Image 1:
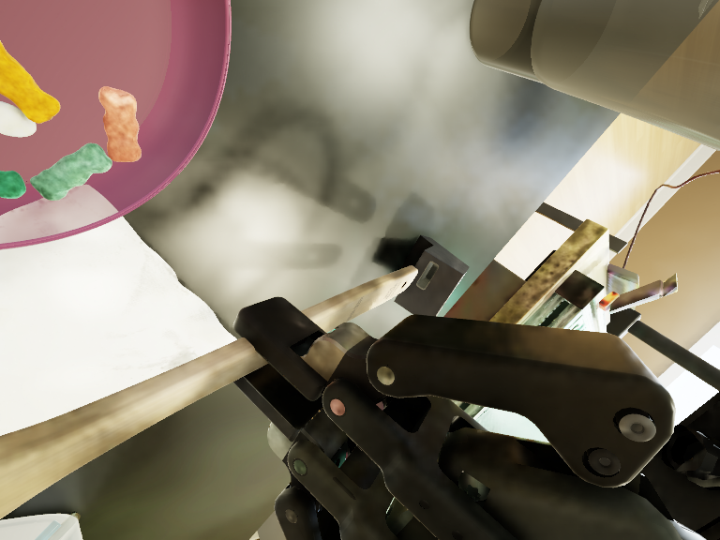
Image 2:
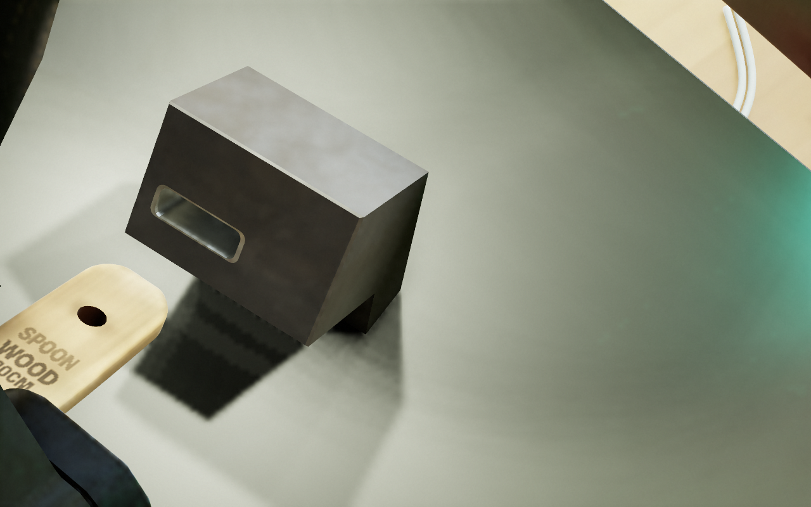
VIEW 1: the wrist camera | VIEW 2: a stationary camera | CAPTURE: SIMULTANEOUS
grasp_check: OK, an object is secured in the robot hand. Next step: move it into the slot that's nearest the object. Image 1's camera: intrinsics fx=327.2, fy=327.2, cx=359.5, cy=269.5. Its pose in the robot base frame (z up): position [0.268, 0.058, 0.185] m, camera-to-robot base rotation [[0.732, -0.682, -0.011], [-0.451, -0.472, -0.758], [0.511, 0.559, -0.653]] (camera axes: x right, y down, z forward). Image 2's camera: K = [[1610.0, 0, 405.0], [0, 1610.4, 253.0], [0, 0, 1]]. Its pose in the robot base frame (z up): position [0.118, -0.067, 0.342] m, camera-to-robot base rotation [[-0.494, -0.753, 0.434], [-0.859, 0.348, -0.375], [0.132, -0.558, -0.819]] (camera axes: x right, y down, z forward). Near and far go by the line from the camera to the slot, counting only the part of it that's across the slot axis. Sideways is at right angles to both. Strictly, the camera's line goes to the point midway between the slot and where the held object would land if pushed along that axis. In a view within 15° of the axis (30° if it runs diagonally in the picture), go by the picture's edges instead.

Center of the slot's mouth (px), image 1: (427, 275)
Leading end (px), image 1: (410, 276)
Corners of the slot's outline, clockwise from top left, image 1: (430, 261), (438, 266), (424, 289), (416, 284)
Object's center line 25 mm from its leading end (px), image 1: (397, 282)
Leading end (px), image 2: (142, 287)
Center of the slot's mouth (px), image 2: (197, 223)
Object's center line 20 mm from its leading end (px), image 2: (88, 327)
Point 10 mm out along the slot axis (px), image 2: (173, 237)
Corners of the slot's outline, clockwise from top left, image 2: (162, 185), (242, 234), (231, 262), (152, 213)
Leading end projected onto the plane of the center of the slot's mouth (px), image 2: (191, 257)
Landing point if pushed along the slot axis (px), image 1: (417, 271)
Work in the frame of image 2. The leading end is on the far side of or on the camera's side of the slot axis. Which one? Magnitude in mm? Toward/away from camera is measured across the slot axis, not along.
6.2 mm to the far side
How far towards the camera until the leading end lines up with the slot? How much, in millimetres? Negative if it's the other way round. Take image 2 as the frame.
6.2
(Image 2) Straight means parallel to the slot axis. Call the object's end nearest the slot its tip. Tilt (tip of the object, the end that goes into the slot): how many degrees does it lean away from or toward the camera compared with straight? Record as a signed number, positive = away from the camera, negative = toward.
-2°
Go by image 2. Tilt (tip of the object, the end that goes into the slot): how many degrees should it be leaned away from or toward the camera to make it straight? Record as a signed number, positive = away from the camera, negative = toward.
2°
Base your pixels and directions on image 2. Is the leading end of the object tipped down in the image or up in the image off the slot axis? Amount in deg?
3° up
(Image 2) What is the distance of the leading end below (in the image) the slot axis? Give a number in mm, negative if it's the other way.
5.8
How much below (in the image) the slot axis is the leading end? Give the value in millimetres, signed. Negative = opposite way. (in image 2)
5.8
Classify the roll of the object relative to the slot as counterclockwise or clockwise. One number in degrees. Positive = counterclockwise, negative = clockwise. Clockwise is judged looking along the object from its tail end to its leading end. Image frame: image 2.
-3
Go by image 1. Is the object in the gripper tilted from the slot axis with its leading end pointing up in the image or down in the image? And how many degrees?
1° down
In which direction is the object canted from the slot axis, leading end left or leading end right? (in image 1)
Right
